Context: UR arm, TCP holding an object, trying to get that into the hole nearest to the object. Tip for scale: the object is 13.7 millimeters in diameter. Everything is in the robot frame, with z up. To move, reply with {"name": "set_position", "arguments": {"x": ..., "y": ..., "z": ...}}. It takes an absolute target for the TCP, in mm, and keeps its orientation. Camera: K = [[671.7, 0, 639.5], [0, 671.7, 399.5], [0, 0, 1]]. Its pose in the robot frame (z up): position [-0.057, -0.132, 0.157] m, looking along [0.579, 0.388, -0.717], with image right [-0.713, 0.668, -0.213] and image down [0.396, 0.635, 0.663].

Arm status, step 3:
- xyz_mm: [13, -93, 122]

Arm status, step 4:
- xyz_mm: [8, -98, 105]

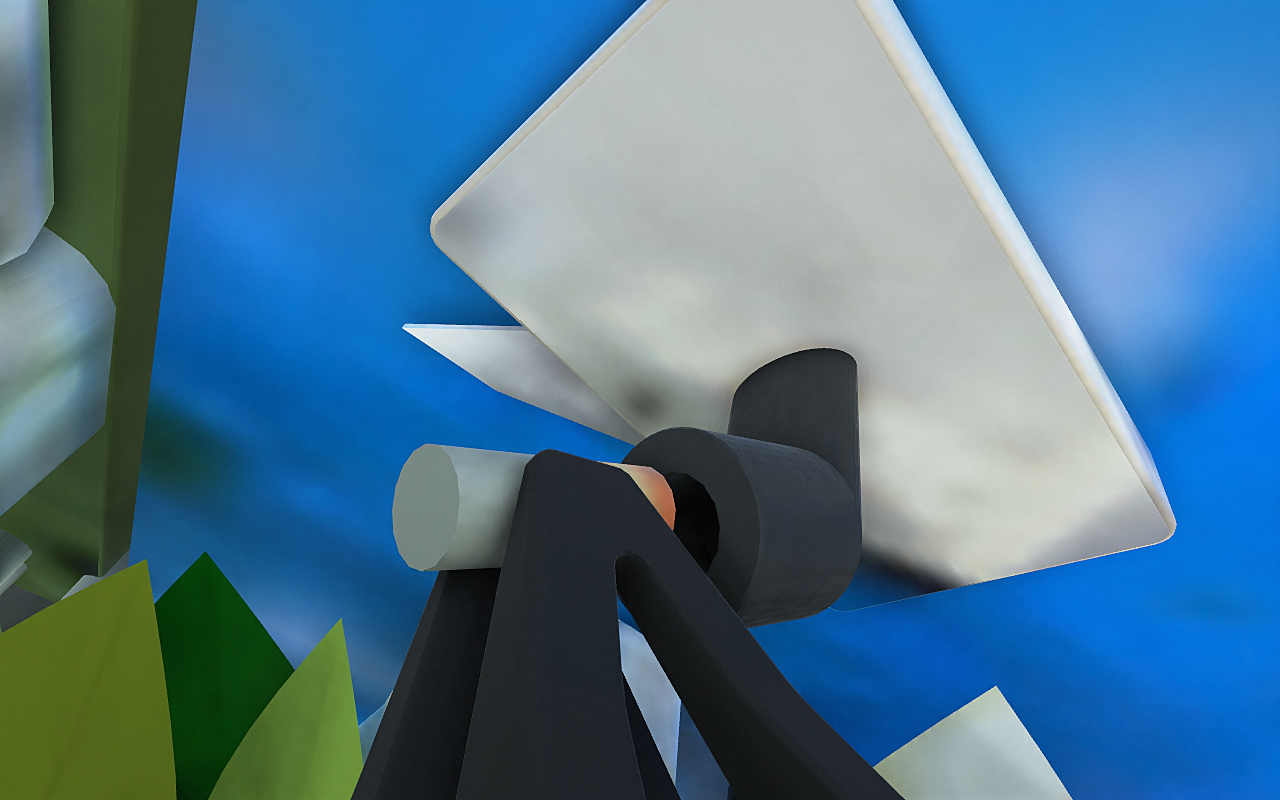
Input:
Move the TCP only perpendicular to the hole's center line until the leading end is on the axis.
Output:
{"name": "set_position", "arguments": {"x": 12, "y": -97, "z": 106}}
